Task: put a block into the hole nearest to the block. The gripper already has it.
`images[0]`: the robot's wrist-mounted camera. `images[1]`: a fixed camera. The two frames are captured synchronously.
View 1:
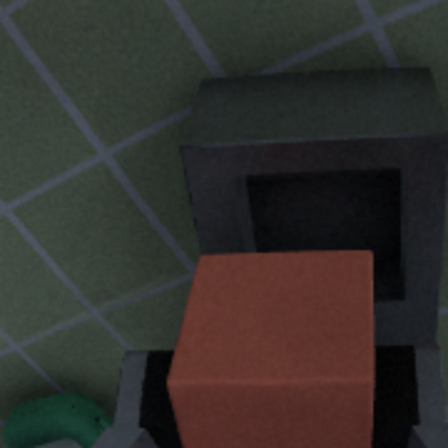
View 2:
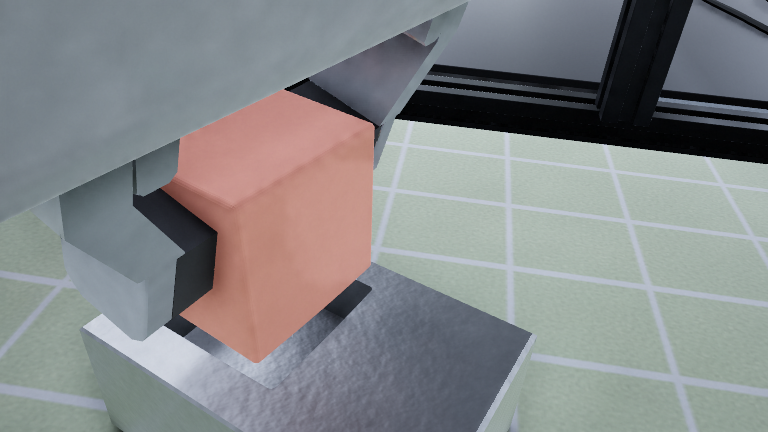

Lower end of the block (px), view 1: [289, 314]
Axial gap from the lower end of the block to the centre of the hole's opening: 17 mm

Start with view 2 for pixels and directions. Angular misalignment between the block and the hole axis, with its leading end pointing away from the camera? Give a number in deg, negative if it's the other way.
+1

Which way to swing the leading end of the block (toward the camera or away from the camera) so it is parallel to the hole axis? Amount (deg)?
Toward, 1 deg

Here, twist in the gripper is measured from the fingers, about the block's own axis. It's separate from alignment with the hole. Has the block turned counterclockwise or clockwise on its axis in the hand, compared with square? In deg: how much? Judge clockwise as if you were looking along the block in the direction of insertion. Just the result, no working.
Clockwise, 1 deg
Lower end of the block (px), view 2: [252, 272]
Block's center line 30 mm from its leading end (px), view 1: [282, 429]
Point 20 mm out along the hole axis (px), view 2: [257, 232]
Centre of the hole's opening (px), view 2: [263, 300]
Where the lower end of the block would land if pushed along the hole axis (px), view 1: [292, 263]
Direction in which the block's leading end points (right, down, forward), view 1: [0.04, -0.69, 0.72]
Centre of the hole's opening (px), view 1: [325, 242]
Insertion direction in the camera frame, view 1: [0.03, -0.67, 0.74]
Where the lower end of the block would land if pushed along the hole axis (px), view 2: [258, 331]

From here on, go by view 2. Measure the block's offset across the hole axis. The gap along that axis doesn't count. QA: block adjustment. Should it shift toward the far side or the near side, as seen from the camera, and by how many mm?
Far side, 10 mm

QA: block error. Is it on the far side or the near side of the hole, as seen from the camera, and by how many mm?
Near side, 10 mm

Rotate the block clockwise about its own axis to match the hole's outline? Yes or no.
No
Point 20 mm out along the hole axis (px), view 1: [325, 302]
